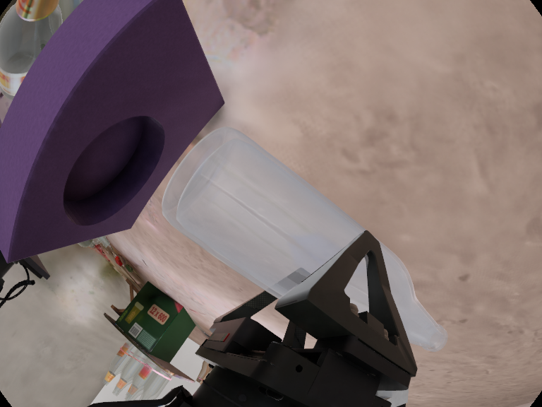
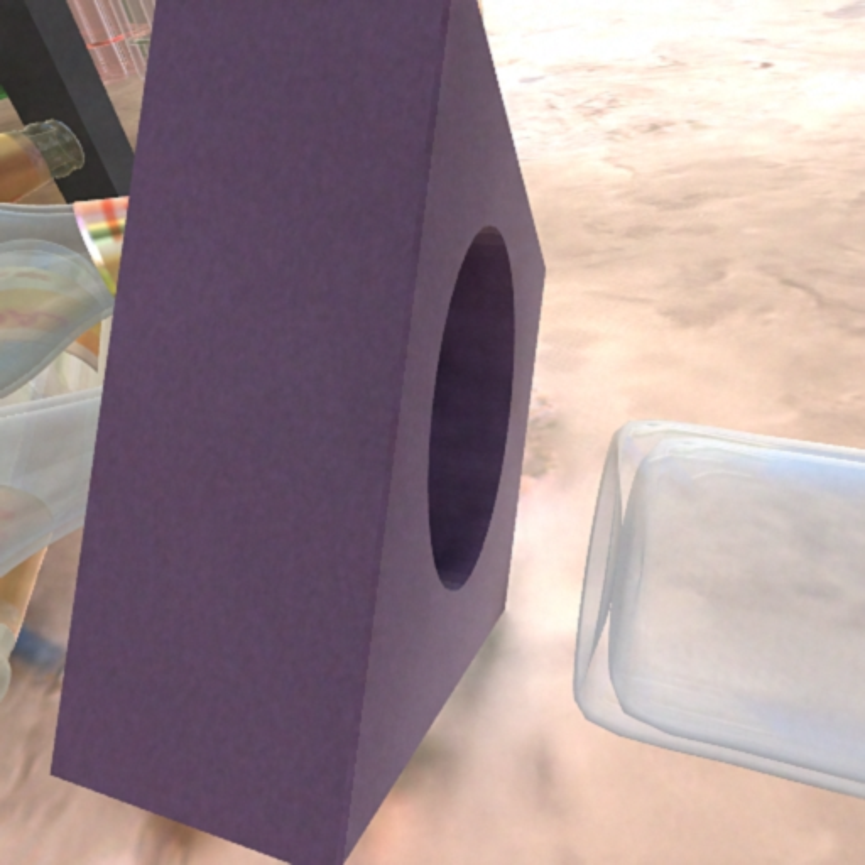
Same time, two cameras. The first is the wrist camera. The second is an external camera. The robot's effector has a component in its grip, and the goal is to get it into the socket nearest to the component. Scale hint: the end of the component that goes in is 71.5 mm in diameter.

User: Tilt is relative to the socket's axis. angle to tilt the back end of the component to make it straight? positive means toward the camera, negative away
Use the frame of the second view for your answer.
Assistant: +2.8°
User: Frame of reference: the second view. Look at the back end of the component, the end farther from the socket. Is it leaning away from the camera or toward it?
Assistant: Away
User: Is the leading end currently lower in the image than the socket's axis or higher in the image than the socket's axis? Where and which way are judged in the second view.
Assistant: Lower
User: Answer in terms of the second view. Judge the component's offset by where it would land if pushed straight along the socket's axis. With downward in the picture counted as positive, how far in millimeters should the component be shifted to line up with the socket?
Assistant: -29 mm
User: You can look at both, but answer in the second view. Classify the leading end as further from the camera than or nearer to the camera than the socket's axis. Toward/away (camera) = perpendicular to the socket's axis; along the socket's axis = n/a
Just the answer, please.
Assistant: Further
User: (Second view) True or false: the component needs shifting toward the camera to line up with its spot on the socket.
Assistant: True
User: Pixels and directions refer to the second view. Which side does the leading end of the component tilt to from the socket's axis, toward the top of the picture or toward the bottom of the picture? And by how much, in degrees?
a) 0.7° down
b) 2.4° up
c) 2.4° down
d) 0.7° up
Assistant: b
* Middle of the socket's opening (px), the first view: (118, 174)
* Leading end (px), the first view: (195, 169)
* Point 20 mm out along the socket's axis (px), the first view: (140, 197)
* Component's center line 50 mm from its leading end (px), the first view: (258, 217)
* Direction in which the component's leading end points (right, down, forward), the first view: [-0.80, -0.59, -0.09]
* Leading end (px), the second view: (593, 560)
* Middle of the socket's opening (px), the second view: (482, 412)
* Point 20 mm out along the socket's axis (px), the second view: (580, 422)
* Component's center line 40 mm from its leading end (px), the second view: (777, 598)
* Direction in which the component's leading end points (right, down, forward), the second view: [-0.96, -0.16, 0.24]
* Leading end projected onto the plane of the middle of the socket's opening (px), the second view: (488, 542)
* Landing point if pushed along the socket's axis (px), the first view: (167, 146)
